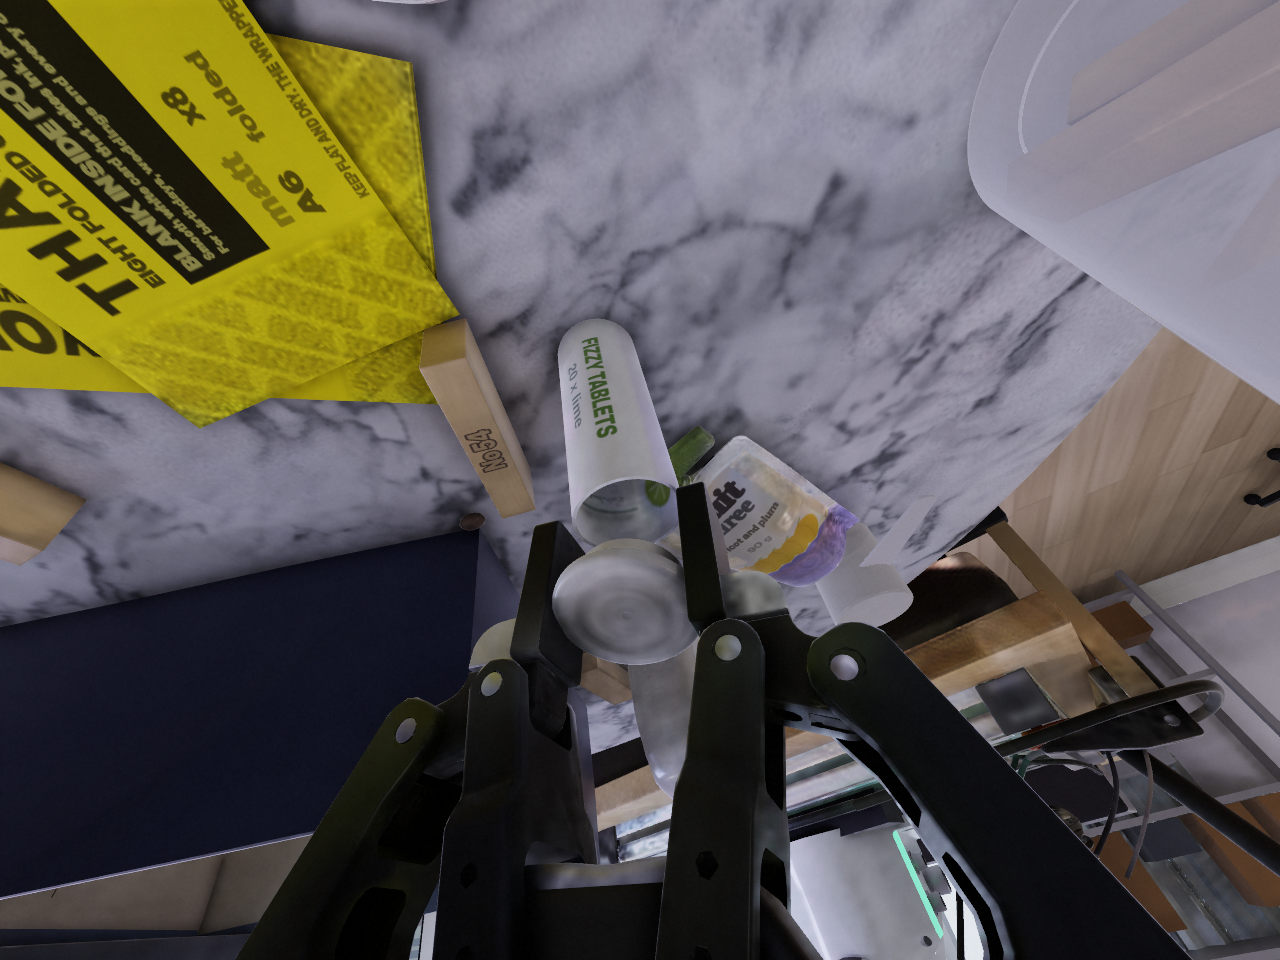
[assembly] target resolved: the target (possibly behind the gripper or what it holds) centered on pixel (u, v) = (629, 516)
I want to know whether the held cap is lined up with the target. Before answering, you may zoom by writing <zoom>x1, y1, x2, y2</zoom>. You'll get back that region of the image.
<zoom>490, 440, 740, 690</zoom>
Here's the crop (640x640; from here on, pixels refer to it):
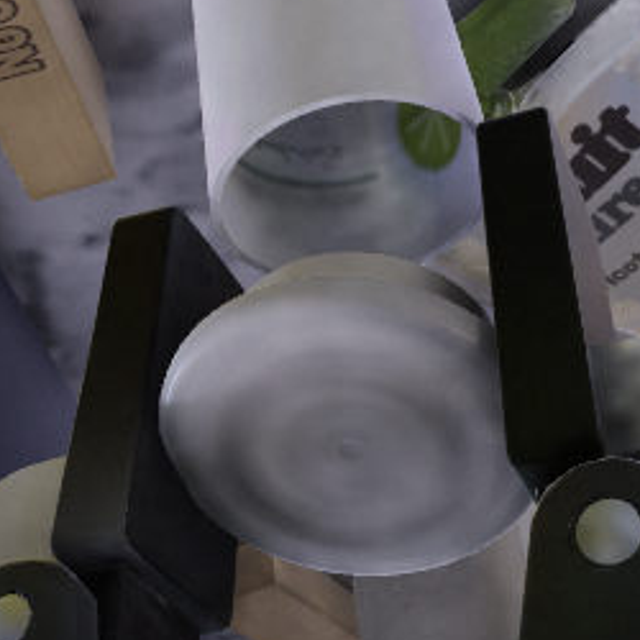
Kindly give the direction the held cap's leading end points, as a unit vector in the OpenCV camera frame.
[0.09, -0.51, 0.85]
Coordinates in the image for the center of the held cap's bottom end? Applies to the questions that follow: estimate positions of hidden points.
[363, 364]
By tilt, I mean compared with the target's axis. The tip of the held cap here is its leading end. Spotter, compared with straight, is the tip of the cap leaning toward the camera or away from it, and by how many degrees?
Away from the camera, 16.3°
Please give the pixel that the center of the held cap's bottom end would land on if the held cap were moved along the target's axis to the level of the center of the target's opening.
[338, 232]
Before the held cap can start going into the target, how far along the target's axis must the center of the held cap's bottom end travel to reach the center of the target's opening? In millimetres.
16 mm
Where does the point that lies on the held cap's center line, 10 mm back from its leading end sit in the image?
[351, 442]
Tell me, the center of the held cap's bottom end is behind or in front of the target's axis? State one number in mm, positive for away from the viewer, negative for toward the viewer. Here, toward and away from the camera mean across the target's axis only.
5
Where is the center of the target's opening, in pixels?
[356, 195]
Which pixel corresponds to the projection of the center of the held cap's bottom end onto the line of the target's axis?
[383, 328]
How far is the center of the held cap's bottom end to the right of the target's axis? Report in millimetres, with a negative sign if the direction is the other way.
-3
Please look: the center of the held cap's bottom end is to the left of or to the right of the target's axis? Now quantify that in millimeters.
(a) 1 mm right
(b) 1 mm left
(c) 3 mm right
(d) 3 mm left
d
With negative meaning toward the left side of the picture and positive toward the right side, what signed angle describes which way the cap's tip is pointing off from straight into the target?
+12.9°
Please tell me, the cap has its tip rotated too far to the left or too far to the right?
Too far to the right.
